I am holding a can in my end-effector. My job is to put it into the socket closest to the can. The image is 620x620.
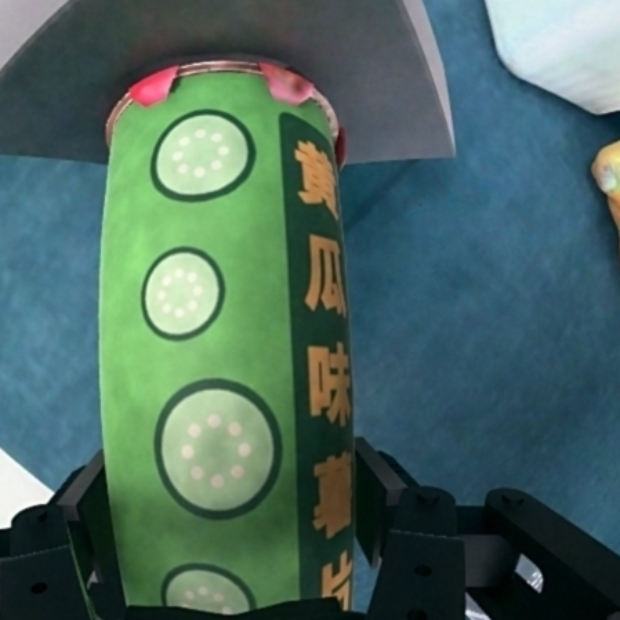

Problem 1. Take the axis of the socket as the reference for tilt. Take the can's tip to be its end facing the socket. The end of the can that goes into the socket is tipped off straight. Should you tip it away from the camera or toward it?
toward
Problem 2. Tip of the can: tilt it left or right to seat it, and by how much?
Left by 2°
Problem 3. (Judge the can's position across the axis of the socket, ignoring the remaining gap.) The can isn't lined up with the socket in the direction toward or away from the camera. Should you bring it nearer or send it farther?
Farther
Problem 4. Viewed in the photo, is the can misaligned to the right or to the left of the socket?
Right
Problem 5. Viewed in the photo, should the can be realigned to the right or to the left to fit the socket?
Left
